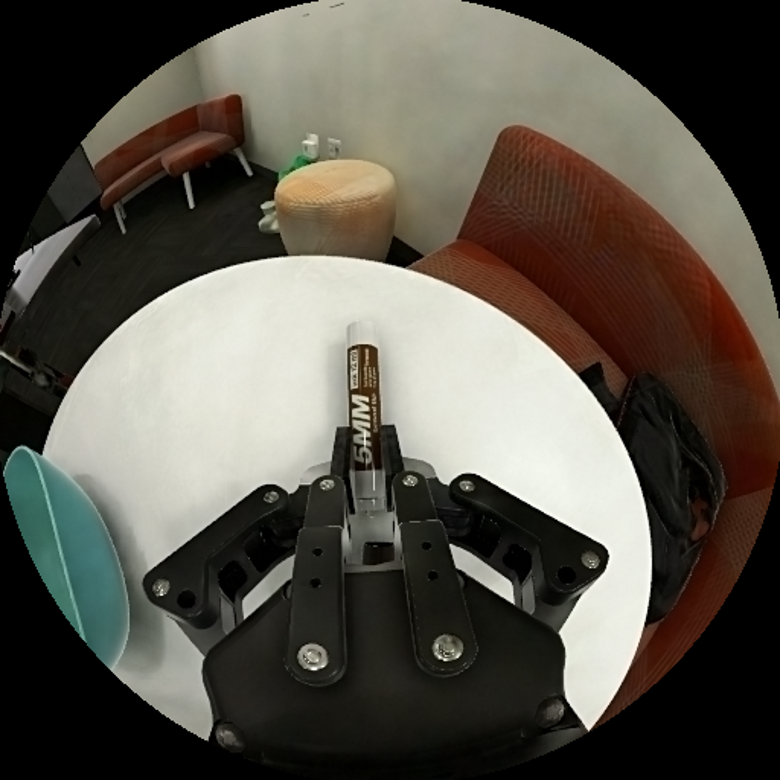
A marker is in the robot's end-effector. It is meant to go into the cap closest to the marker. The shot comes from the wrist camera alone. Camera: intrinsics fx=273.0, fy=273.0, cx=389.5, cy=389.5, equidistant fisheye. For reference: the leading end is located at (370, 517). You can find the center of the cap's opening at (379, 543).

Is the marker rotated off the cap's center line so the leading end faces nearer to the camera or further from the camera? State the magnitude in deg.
further, 3°
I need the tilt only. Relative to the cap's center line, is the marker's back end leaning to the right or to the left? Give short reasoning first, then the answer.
Leading end at (370, 517)
50 mm back along its center line: (364, 416)
If it were straight, that would be at (375, 417)
The difference has a component of 10.1 px to the left
At about 1.97 px/mm, that's 10.1 / 1.97 = 5.1 mm
Its back end leans asin(5.1 / 50) = 6° that way, so its leading end points to the right
Final answer: left
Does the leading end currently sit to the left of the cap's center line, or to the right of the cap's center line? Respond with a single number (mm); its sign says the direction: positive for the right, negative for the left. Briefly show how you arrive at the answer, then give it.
Leading end at (370, 517), cap at (379, 543)
Gap along the axis ≈ 13.7 mm
Pushed straight in, it lands at (370, 544)
Its miss has a component of 9.2 px to the left
Scale that way ≈ 2.1 px/mm
Offset = 9.2 / 2.1 = 4.4 mm
Final answer: -4.4
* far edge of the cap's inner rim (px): (379, 541)
